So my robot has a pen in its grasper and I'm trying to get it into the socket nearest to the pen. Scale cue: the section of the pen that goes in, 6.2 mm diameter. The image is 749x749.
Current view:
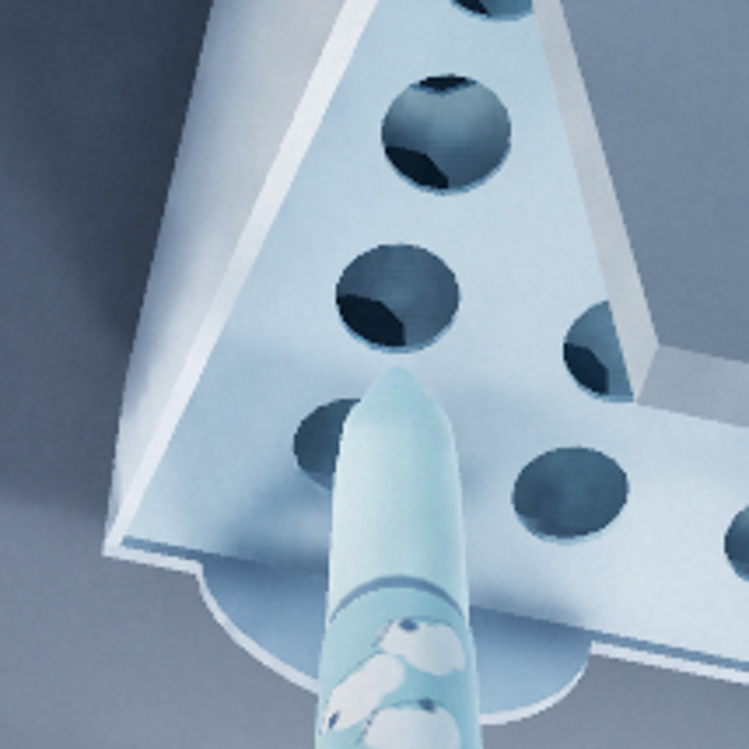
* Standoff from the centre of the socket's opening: 0.0111 m
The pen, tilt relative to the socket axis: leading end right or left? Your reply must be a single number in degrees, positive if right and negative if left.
-0.1
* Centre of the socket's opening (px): (397, 298)
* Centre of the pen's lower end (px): (397, 376)
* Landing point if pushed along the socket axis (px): (397, 314)
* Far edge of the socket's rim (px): (397, 353)
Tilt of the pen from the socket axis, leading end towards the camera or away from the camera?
Away
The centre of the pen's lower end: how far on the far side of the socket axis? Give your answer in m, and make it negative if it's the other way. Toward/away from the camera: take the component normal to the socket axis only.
0.0017
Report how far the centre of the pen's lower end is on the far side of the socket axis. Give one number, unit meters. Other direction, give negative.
0.0017
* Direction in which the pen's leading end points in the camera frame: [-0.03, -0.47, 0.88]
